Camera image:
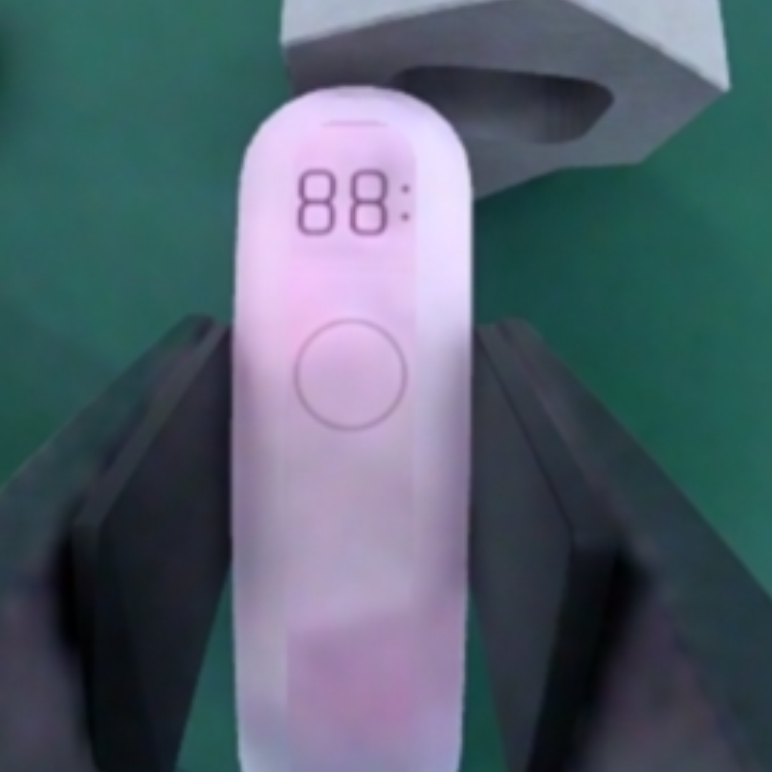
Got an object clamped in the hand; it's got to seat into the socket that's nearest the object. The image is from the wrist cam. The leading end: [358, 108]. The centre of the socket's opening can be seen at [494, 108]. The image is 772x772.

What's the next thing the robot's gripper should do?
Swing the object's tail end 2 degrees away from the camera, pivoting on its leading end. Move the object 19.5 mm right and 3.8 mm away from the camera. Then guide it straight in.
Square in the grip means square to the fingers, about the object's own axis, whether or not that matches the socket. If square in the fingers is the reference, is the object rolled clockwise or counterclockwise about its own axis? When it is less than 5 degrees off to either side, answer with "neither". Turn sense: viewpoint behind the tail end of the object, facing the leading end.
neither
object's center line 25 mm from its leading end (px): [354, 275]
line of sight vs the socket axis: 66 degrees
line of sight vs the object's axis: 64 degrees
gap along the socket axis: 2.1 mm
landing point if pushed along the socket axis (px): [358, 95]
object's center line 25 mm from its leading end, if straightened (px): [353, 276]
